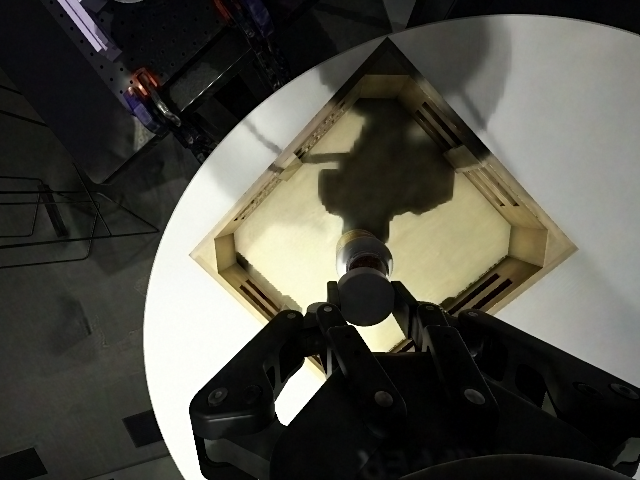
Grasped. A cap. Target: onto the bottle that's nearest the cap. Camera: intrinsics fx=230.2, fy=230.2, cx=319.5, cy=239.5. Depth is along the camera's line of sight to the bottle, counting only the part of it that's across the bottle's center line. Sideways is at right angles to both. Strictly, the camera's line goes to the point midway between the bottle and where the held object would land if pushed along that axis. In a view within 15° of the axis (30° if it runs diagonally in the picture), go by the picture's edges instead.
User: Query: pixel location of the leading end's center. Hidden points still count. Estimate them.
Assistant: (362, 293)

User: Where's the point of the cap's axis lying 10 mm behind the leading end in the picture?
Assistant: (365, 300)

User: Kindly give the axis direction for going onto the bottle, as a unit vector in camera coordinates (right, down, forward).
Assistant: [0.07, -0.16, 0.99]

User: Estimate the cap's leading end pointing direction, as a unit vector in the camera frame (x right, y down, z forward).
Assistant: [0.00, -0.25, 0.97]

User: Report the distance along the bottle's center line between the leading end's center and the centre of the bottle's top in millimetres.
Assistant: Hard to tell at this size: roughly 31 to 53 mm. A closer look would help.

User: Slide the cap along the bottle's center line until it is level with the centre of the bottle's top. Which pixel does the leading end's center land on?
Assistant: (357, 276)

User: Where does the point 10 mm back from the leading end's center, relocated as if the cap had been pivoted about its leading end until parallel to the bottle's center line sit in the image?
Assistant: (364, 298)

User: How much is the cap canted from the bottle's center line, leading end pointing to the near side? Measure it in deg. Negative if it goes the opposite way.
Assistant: 6.6

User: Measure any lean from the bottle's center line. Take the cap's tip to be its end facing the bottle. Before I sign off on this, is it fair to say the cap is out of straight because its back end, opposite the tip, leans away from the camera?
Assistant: Yes

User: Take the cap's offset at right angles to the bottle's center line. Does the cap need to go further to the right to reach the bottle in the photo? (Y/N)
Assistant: Y

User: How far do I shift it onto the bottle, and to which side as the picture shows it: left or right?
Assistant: 9 mm to the right

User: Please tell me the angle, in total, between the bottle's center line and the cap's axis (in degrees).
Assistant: 6.7
